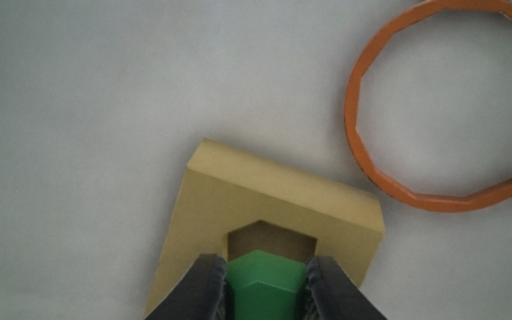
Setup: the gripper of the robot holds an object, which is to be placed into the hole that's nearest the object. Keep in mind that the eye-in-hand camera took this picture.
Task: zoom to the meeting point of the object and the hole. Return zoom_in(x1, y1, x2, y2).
zoom_in(200, 140, 380, 320)
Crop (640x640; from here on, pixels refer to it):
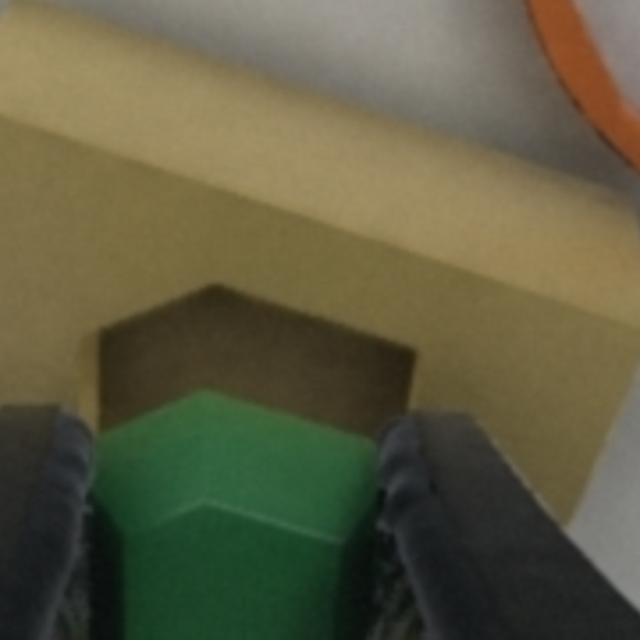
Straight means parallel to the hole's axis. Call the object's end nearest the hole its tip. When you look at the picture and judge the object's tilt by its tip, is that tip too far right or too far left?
The tip is too far left.
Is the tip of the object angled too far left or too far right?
Too far left
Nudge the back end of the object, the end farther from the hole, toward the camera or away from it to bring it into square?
Away from it
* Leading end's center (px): (226, 501)
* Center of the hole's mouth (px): (238, 433)
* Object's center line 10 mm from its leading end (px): (226, 568)
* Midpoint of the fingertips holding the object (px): (231, 545)
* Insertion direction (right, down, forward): [0.11, -0.33, 0.94]
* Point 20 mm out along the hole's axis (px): (205, 609)
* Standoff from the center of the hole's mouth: 7.9 mm
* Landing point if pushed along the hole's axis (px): (238, 436)
